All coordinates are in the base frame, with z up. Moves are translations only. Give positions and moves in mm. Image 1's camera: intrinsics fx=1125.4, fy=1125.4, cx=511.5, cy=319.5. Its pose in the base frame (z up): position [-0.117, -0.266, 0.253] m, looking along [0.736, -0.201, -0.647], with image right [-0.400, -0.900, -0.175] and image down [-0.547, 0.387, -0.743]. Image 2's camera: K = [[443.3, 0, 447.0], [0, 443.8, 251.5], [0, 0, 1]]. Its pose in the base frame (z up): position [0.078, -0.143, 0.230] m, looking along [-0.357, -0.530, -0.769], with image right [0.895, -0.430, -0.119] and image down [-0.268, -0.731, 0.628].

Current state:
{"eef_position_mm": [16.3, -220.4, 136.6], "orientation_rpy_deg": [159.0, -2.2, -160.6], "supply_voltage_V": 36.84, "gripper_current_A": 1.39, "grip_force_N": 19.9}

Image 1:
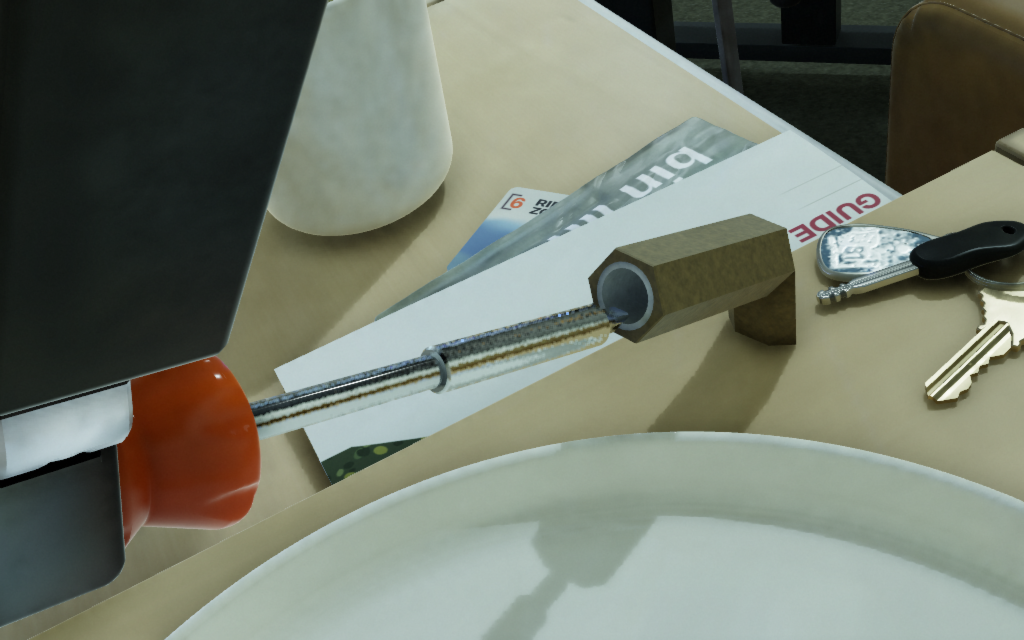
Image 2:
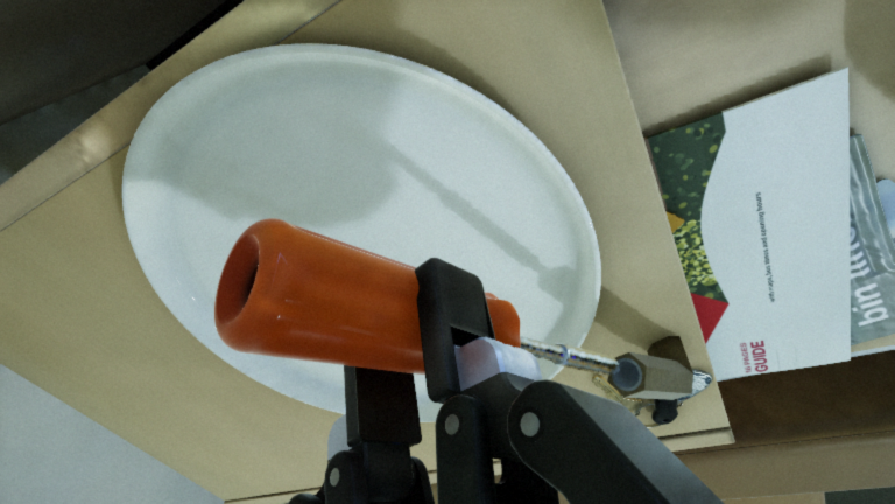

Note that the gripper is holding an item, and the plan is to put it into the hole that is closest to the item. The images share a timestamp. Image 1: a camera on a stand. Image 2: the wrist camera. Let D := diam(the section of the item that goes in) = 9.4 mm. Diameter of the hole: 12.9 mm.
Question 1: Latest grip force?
19.9 N
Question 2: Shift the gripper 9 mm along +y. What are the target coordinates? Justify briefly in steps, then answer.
Now at [16.3, -220.4, 136.6]
Move by [0.0, 9.0, 0.0]
x: 16.3 + 0.0 = 16.3
y: -220.4 + 9.0 = -211.4
z: 136.6 + 0.0 = 136.6
So: [16.3, -211.4, 136.6]
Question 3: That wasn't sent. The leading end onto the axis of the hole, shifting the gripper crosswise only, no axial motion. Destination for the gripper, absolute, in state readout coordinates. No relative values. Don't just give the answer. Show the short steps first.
Now at [16.3, -220.4, 136.6]
Move by [2.5, -0.8, 3.6]
x: 16.3 + 2.5 = 18.8
y: -220.4 - 0.8 = -221.2
z: 136.6 + 3.6 = 140.2
So: [18.8, -221.2, 140.2]
